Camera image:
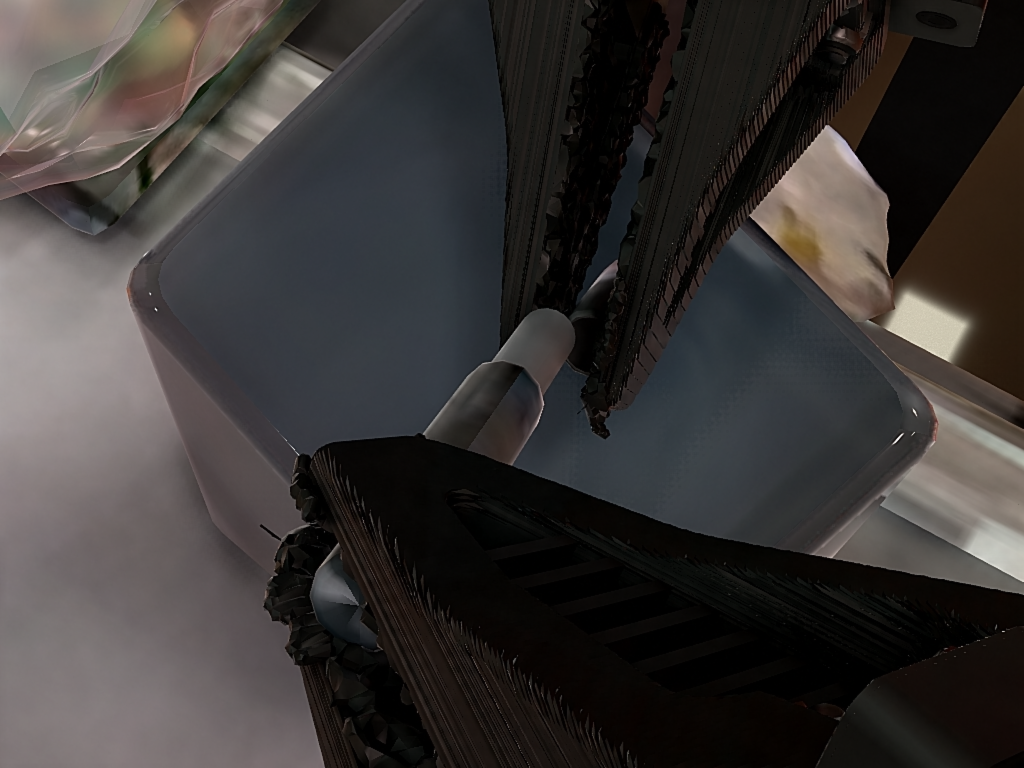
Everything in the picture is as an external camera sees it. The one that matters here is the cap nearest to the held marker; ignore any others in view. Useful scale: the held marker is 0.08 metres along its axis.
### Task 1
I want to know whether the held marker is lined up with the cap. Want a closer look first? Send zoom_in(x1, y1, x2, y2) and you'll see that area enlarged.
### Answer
zoom_in(370, 120, 730, 480)
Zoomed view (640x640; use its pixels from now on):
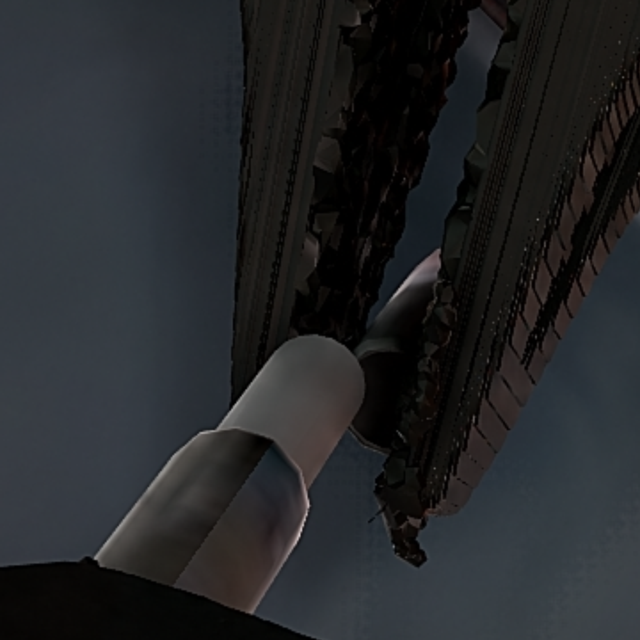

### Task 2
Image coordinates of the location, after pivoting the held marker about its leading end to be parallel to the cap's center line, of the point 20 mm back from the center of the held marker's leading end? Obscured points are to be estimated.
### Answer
[236, 481]

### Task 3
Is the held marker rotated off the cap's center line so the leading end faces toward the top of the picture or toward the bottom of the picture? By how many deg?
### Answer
2.2 degrees down

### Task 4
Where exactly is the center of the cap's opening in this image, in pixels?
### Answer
[393, 400]

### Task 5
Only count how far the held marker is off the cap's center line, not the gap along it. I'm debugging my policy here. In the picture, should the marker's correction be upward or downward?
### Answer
Downward

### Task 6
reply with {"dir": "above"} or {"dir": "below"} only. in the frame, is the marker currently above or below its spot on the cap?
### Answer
{"dir": "above"}

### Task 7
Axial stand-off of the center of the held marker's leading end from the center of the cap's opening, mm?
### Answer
17.7 mm

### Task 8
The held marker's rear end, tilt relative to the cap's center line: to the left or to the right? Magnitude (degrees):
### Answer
3.6 degrees right

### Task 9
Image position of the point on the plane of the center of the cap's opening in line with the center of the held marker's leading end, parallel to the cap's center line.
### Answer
[376, 307]

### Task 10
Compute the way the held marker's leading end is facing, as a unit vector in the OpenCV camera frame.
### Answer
[0.24, -0.35, 0.91]

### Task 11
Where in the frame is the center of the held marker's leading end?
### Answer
[315, 383]

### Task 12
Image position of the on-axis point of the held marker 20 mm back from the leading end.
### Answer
[252, 473]

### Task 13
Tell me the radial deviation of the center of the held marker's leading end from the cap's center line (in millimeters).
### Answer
8.3
